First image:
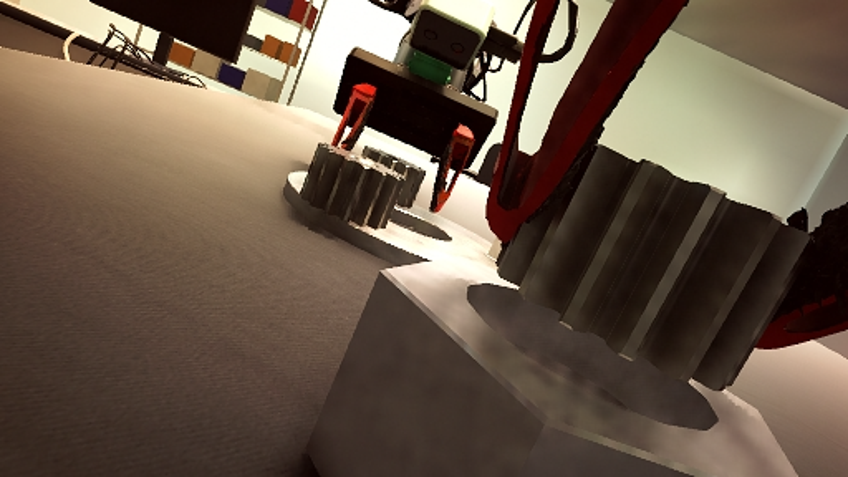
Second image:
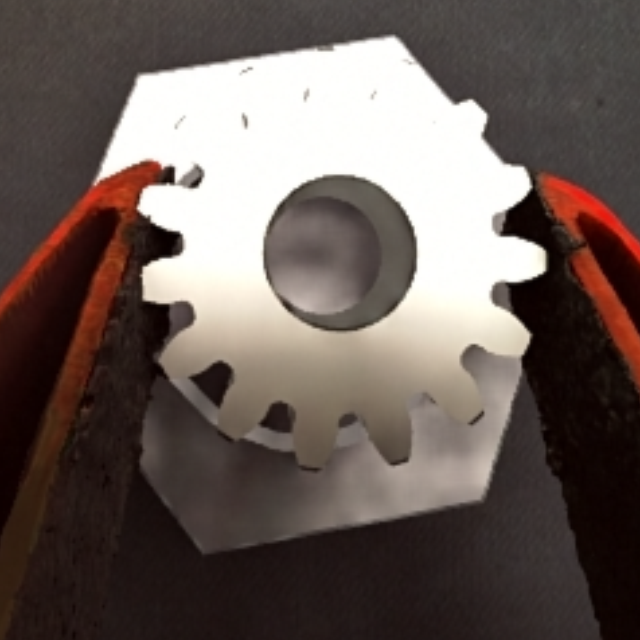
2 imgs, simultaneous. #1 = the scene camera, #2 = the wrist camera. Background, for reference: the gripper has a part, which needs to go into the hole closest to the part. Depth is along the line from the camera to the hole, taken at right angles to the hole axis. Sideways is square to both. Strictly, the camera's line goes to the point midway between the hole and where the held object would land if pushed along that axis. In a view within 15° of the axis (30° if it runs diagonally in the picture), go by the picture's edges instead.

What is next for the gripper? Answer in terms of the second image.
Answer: Move the part 2.3 mm left and 3.5 mm toward the bottom of the picture. Then push it straight in.
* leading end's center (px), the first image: (603,318)
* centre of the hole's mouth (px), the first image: (584,344)
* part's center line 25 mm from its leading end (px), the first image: (673,188)
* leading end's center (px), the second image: (323,254)
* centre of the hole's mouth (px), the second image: (304,281)
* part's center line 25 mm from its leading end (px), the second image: (340,251)
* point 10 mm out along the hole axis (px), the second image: (307,283)
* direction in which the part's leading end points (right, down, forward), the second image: [-0.04, 0.17, 0.99]
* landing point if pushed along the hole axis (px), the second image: (321,255)
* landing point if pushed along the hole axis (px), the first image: (591,341)
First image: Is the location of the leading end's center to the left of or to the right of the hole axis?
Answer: right
